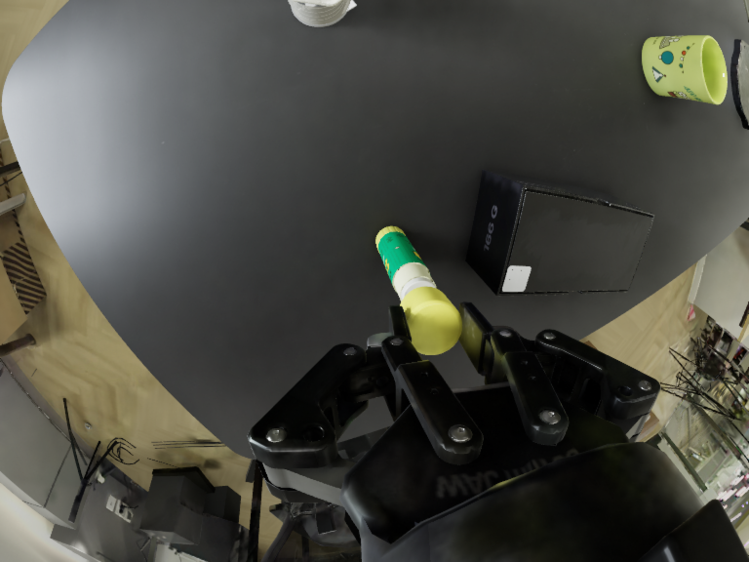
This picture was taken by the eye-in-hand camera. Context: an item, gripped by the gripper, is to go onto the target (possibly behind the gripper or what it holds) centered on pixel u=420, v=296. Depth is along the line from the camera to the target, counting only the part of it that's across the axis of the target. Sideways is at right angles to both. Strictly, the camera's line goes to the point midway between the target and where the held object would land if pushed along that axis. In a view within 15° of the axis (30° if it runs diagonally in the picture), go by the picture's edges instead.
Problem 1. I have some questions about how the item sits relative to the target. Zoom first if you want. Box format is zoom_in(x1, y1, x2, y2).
zoom_in(340, 240, 480, 380)
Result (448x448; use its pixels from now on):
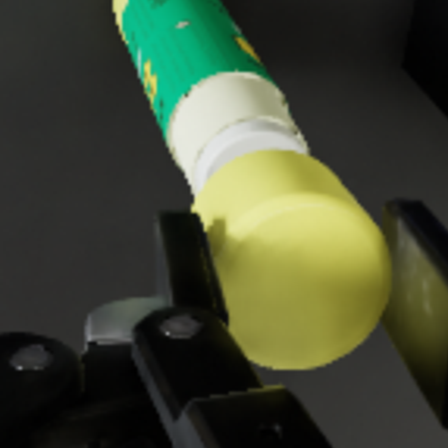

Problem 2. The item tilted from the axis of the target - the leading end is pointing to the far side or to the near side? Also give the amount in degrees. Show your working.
If it were straight, the item would be seen about 37° from end-on
It's seen about 21° from end-on
Its back end leans 37 - 21 = 16° to the near side, so its leading end points to the far side
Answer: 16° to the far side

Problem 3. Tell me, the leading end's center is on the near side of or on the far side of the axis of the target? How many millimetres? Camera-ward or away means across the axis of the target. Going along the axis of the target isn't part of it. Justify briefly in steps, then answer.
Leading end at (270, 229), target at (257, 182)
Gap along the axis ≈ 31.1 mm
Pushed straight on, it lands at (230, 148)
Its miss has a component of 42.8 px to the near side
Scale that way ≈ 3.93 px/mm
Offset = 42.8 / 3.93 = 10.9 mm
Answer: 10.9 mm to the near side
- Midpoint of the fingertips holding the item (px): (288, 257)
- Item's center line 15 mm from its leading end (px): (286, 257)
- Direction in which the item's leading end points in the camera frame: [-0.03, -0.23, 0.97]
